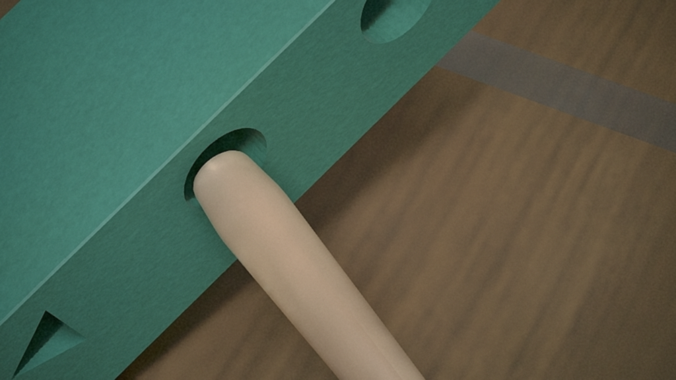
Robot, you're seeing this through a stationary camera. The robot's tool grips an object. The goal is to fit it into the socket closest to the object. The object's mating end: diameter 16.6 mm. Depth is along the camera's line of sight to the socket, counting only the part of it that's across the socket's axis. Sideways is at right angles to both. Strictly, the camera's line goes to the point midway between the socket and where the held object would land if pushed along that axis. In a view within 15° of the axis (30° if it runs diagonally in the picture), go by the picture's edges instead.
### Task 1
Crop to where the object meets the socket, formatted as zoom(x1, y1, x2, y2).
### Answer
zoom(30, 20, 390, 380)
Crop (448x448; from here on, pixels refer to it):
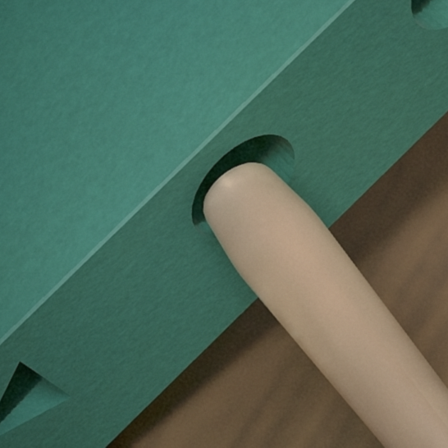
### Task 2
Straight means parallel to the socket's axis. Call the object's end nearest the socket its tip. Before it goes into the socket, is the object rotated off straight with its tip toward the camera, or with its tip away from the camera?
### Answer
It's rotated with its tip toward the camera.
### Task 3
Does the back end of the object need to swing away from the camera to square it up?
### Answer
No
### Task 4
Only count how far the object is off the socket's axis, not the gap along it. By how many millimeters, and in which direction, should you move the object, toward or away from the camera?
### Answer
7.0 mm away from the camera
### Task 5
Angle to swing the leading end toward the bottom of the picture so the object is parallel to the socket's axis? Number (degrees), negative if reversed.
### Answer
6
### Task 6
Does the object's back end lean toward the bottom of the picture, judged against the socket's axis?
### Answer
Yes
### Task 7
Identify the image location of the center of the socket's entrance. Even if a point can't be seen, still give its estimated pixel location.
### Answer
[244, 186]
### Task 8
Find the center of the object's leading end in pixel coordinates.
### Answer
[229, 182]
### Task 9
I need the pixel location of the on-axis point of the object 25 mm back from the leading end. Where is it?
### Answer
[313, 289]
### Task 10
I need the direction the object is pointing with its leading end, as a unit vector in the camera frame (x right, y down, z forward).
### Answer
[-0.60, -0.72, 0.35]
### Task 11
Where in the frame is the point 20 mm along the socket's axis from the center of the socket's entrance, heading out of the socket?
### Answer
[313, 255]
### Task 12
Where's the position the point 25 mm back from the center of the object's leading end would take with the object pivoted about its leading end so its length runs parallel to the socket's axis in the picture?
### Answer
[317, 270]
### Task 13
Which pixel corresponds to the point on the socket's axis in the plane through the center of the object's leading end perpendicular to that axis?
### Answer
[250, 193]
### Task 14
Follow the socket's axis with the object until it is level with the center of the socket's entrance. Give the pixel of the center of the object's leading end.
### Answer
[222, 176]
